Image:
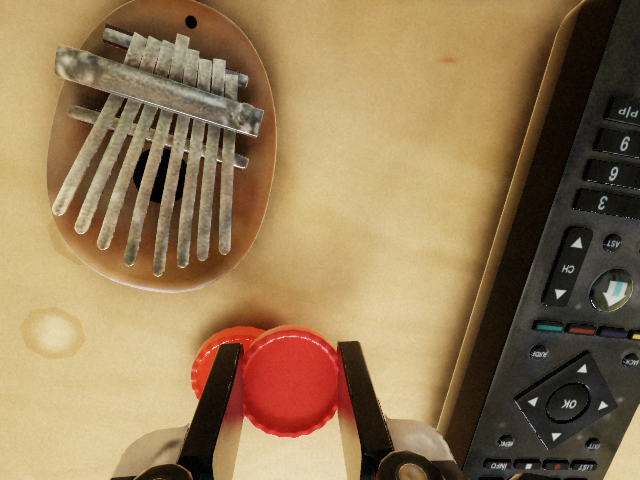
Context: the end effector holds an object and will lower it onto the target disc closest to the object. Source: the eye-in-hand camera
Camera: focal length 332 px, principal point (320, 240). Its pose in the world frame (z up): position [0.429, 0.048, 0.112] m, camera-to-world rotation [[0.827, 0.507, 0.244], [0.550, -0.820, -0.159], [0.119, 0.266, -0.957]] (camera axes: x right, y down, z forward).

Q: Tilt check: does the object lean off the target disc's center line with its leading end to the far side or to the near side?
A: Far side

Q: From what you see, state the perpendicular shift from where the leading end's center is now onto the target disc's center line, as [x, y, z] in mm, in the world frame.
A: [-10.5, -13.4, 0.0]

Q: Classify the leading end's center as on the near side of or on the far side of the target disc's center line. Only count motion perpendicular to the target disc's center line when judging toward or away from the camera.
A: Near side

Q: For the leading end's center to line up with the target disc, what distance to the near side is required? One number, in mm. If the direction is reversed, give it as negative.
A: -7

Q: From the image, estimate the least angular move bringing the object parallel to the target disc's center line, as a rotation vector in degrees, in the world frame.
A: [9, 10, 0]

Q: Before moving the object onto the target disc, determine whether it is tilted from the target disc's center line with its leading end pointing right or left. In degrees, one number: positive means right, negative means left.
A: 4

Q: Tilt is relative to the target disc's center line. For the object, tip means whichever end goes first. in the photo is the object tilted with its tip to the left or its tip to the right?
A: right

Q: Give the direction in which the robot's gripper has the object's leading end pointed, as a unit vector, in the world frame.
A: [0.17, -0.16, -0.97]

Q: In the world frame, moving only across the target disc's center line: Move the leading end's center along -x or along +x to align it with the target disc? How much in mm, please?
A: 11 mm -x

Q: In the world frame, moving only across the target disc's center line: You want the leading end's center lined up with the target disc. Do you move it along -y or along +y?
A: -y
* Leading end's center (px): (291, 375)
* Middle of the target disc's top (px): (240, 378)
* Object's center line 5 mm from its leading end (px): (290, 383)
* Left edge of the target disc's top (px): (189, 378)
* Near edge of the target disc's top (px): (242, 334)
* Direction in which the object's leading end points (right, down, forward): [-0.07, -0.04, 1.00]
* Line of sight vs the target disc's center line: 38 degrees
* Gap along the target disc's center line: 7 mm
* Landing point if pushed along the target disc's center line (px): (290, 360)
